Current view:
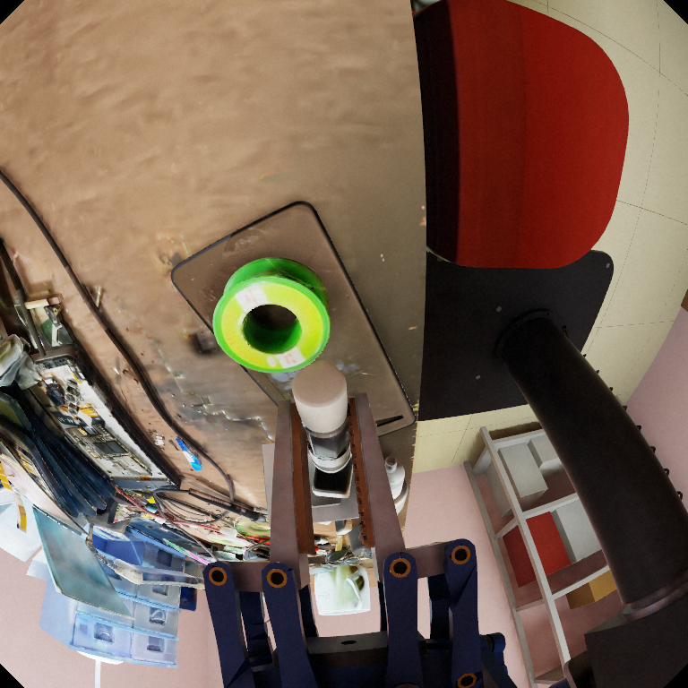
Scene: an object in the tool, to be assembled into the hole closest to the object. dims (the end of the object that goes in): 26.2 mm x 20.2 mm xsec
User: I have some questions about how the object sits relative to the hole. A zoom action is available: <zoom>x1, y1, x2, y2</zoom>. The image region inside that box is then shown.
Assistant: <zoom>240, 390, 440, 590</zoom>
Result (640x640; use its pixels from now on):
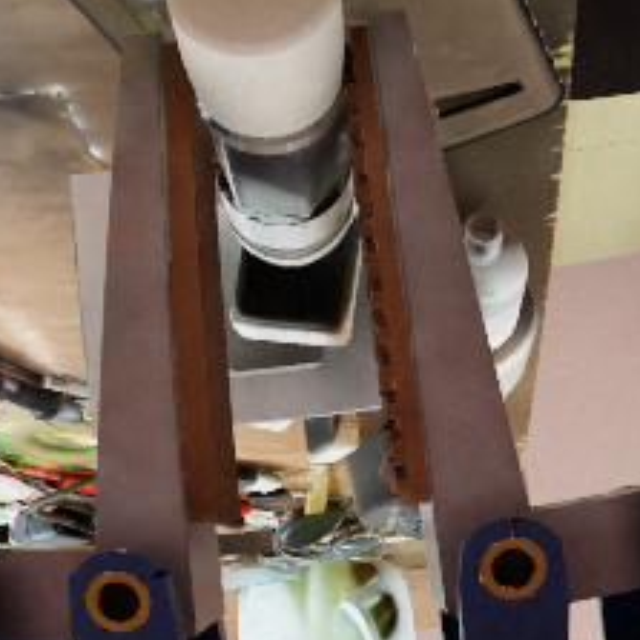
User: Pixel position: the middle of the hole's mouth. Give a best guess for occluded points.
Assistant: (249, 287)
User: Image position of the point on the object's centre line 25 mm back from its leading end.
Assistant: (292, 209)
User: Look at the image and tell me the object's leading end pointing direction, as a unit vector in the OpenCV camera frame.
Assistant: [0.04, 0.69, 0.72]
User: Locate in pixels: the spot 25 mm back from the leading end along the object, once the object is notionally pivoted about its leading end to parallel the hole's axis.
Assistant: (293, 261)
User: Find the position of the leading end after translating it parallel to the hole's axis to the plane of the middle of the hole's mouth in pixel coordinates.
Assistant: (306, 274)
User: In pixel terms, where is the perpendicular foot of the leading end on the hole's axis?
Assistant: (245, 285)
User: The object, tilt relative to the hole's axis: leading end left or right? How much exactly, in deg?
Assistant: right, 0.8°
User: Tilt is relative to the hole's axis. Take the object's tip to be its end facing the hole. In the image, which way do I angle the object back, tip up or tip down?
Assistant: Tip up
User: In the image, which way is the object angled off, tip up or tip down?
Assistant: Tip down
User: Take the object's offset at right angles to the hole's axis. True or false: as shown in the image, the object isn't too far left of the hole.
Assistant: True
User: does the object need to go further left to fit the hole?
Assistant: yes
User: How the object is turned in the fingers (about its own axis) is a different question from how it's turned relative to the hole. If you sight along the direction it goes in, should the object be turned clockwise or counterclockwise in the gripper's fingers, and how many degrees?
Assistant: Counterclockwise, 12.6 degrees
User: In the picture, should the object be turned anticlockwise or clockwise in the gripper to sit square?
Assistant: anticlockwise
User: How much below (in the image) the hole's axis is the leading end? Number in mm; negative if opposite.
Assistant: -2.4
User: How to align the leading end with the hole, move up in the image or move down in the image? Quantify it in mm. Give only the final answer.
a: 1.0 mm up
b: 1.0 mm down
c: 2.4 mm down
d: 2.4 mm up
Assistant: c
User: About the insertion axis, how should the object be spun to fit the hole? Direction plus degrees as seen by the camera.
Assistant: CCW 14.1°
